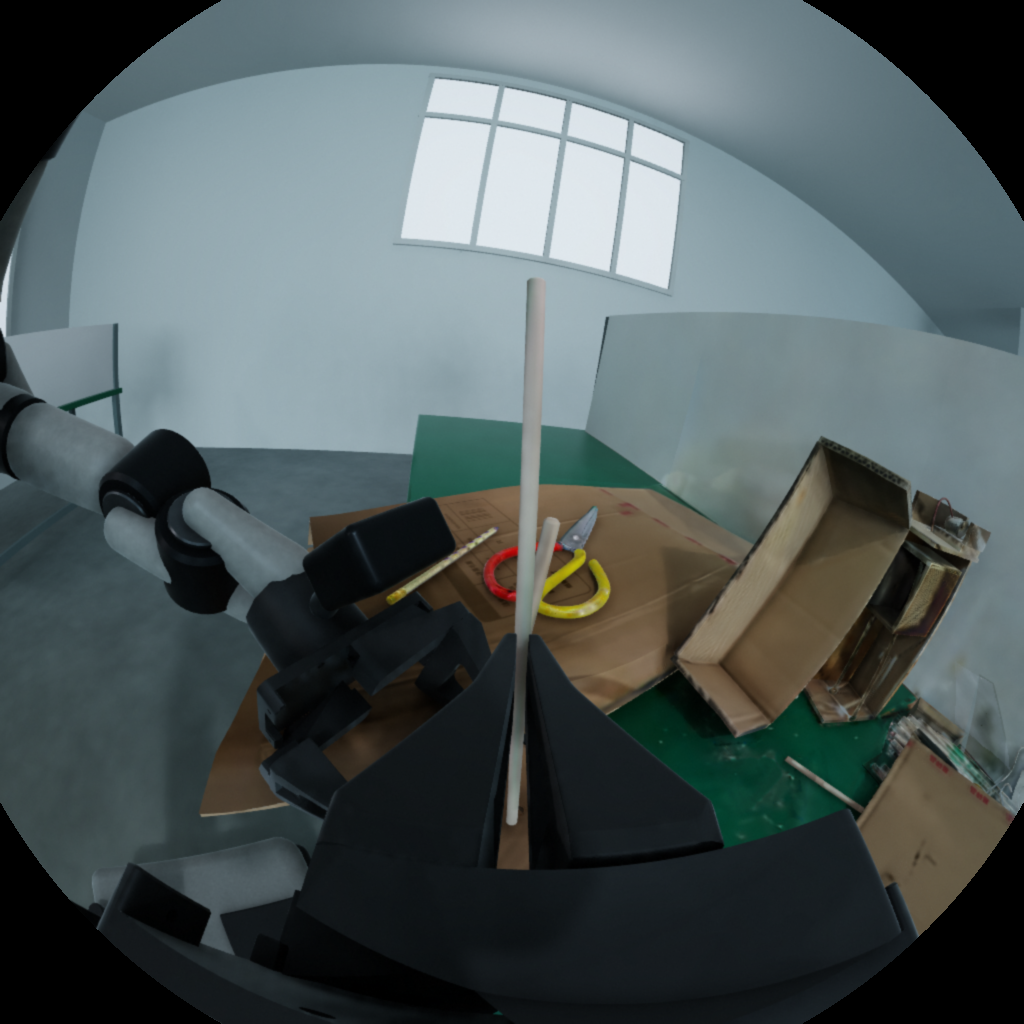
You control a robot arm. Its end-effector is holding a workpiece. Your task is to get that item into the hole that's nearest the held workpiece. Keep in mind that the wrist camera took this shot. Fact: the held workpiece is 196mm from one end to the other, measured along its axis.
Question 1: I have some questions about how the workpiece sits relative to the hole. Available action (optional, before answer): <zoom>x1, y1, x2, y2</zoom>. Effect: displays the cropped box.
<zoom>460, 770, 560, 870</zoom>
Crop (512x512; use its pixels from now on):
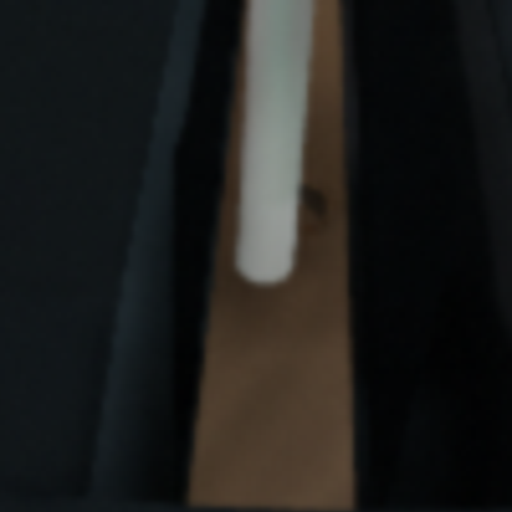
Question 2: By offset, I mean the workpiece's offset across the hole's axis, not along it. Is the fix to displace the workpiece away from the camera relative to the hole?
Yes
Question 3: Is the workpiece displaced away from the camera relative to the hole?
No
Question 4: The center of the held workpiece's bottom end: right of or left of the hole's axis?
Left
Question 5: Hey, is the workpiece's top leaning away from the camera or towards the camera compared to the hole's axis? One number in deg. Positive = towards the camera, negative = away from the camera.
-4.4
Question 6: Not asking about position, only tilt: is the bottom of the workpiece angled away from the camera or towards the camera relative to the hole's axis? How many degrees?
Towards, 4.4°
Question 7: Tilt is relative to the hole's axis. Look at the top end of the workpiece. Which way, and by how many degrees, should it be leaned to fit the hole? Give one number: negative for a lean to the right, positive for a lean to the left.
-7.8°
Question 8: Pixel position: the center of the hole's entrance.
[301, 205]
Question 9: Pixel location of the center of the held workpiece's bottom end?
[264, 265]
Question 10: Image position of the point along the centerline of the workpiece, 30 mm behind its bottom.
[276, 80]
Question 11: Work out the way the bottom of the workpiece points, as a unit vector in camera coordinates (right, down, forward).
[-0.03, 0.96, 0.28]
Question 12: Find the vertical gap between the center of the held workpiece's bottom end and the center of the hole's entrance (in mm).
3.1 mm
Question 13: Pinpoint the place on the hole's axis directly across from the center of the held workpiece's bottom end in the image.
[306, 191]
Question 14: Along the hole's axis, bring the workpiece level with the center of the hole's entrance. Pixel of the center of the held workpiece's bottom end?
[259, 278]
